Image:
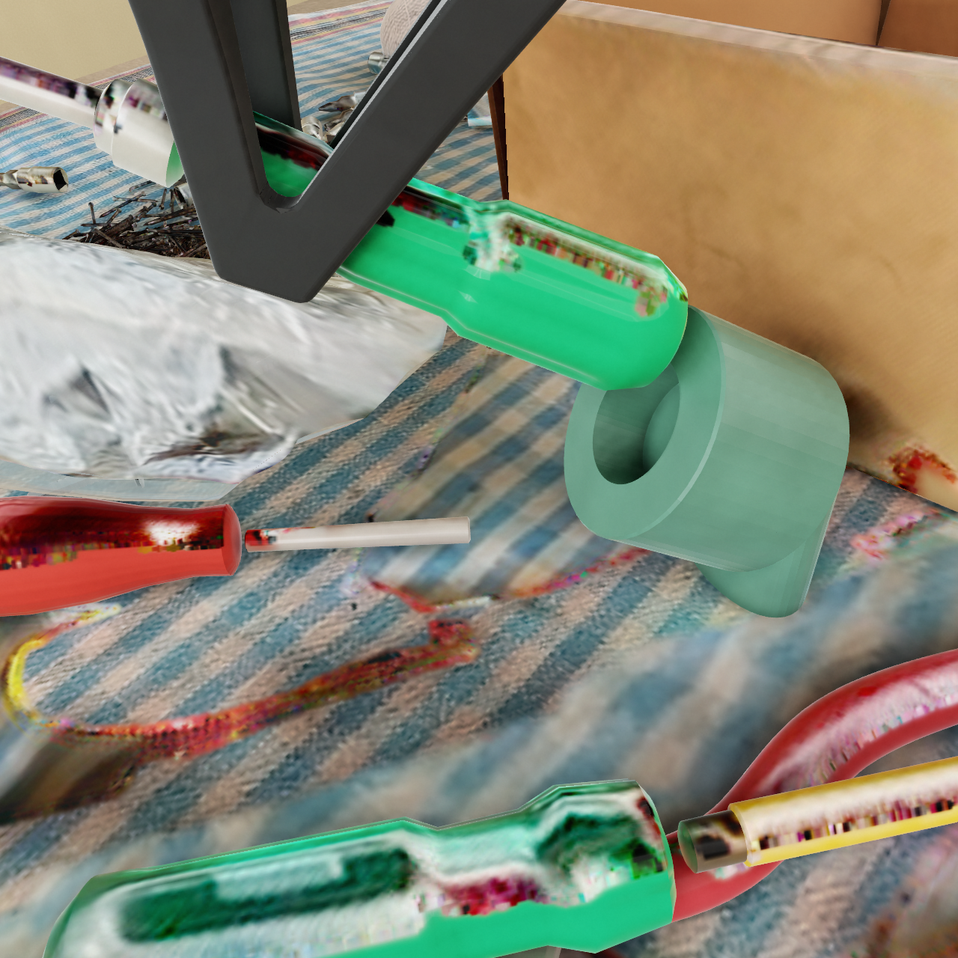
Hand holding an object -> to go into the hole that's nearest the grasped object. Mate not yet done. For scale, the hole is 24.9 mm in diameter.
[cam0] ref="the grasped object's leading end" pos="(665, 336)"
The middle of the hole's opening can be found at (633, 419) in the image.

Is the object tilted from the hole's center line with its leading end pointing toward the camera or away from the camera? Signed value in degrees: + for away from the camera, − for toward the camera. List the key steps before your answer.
If it were straight, the object would be seen about 55° from end-on
It's seen about 68° from end-on
Its back end leans 68 - 55 = 13° away from the camera, so its leading end points toward the camera
Final answer: -13

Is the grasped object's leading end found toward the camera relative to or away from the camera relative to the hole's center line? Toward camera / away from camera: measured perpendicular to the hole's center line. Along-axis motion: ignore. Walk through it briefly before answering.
Leading end at (665, 336), hole at (633, 419)
Gap along the axis ≈ 3.8 mm
Pushed straight in, it lands at (682, 343)
Its miss has a component of 16.2 px toward the camera
Scale that way ≈ 3.23 px/mm
Offset = 16.2 / 3.23 = 5.0 mm
Final answer: Toward
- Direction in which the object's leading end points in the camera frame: [0.93, 0.28, 0.24]
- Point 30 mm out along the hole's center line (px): (494, 370)
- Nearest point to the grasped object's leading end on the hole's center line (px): (617, 413)
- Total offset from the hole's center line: 16.4 mm
